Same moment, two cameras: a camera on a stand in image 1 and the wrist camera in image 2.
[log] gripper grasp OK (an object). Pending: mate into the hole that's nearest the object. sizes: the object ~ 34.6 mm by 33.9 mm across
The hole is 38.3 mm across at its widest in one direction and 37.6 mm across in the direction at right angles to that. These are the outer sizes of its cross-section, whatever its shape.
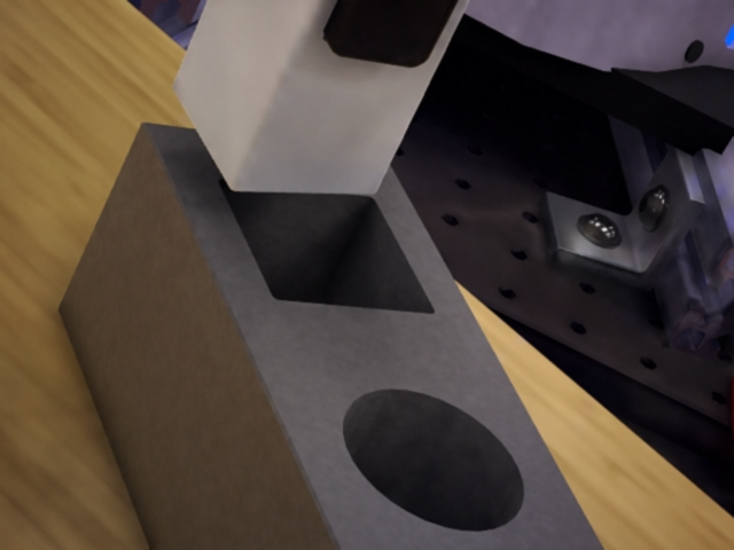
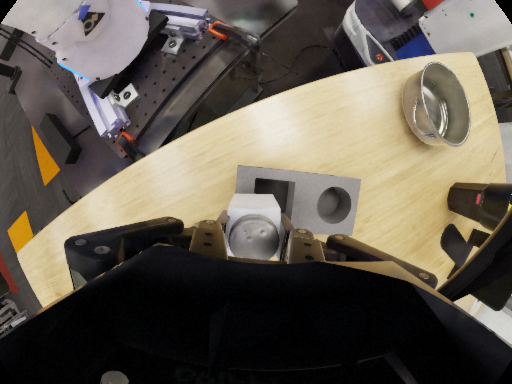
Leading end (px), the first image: [272, 141]
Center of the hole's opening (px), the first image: [325, 245]
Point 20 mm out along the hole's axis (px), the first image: [364, 171]
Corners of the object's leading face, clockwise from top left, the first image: [169, 86], [311, 94], [377, 196], [230, 193]
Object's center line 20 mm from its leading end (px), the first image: [307, 64]
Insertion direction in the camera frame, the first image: [-0.40, 0.75, 0.53]
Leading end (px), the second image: [253, 213]
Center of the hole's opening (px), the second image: [273, 200]
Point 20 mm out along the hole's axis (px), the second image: [275, 204]
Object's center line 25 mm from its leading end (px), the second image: [253, 221]
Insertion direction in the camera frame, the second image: [-0.01, -0.13, 0.99]
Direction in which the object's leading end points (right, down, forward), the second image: [-0.01, -0.16, 0.99]
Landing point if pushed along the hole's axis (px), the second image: [253, 210]
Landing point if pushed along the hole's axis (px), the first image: [251, 185]

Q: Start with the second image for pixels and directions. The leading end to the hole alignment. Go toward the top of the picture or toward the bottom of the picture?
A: Up

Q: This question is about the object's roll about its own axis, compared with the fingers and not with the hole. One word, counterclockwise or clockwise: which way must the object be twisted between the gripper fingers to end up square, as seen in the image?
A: clockwise

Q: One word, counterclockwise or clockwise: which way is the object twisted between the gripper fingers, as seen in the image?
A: counterclockwise

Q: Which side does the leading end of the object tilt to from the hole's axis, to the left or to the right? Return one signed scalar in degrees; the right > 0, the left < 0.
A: 0.0

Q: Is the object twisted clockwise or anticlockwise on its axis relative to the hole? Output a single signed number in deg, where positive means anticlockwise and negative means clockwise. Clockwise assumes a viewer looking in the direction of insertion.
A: 4.6

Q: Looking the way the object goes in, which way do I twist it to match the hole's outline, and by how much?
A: Clockwise, 4.6°
